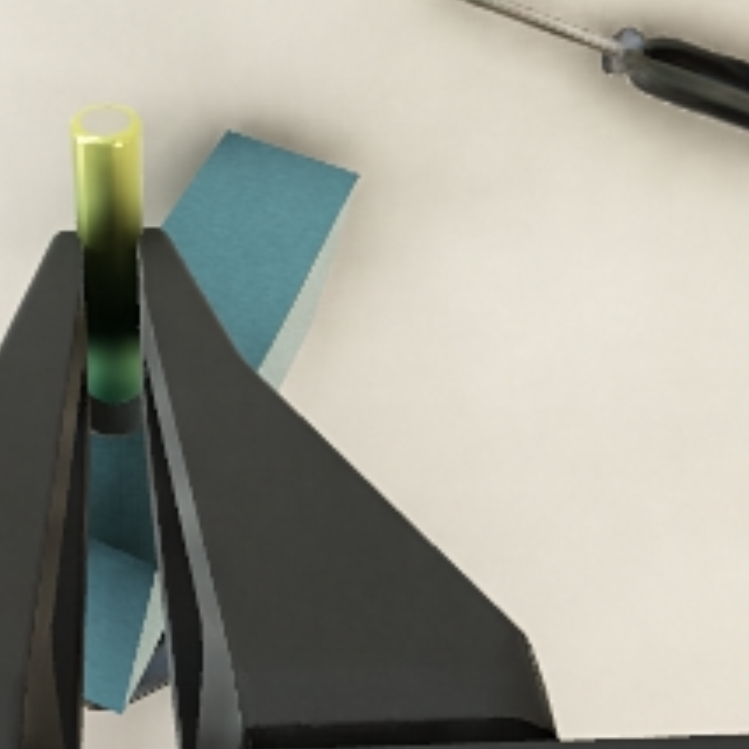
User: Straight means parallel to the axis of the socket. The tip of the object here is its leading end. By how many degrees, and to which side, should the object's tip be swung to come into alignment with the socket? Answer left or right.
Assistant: 8 degrees, left

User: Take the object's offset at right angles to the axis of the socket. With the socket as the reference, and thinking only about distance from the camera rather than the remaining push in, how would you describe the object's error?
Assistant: Closer to the camera than the target

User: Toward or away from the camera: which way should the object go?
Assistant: Away from the camera
